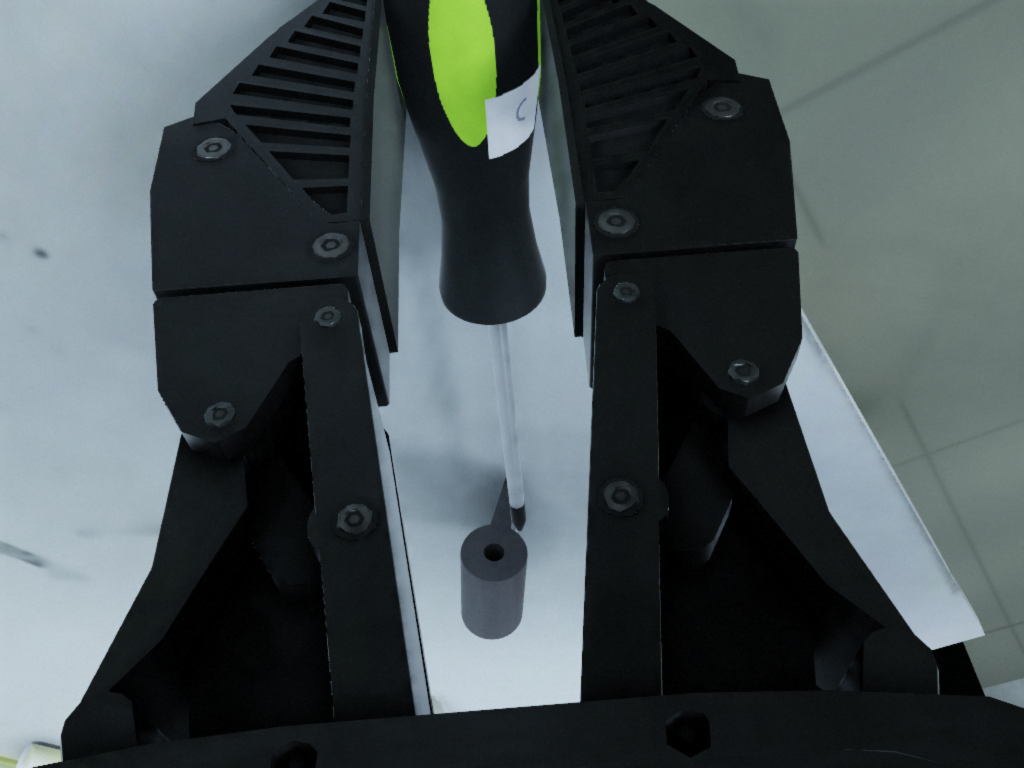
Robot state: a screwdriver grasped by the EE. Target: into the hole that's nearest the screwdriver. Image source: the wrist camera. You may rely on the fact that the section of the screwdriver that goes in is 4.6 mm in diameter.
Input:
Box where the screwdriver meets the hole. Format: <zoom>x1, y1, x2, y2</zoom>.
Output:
<zoom>450, 460, 590, 600</zoom>
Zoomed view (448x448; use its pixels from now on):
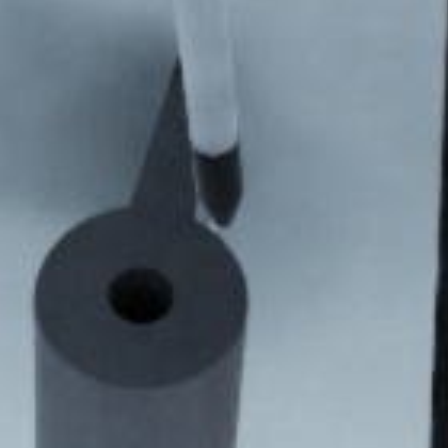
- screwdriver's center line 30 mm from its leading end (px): [204, 40]
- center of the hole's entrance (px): [141, 295]
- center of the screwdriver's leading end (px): [223, 222]
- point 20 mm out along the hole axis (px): [145, 183]
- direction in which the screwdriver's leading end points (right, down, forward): [0.06, 0.65, 0.75]
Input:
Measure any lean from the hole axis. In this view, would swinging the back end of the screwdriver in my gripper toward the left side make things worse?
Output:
Yes
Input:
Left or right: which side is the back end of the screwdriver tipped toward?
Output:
Left
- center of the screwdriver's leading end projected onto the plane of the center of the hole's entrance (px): [216, 313]
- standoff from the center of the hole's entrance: 16.5 mm
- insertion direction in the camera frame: [-0.03, 0.67, 0.74]
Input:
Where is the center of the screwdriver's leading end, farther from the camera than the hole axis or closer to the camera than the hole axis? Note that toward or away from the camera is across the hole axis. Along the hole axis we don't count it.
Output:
closer
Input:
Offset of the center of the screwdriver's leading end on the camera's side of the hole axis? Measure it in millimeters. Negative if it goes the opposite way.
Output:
1.6
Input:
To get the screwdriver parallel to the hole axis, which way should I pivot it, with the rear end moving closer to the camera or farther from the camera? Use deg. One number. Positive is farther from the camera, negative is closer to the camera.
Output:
2
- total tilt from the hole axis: 6°
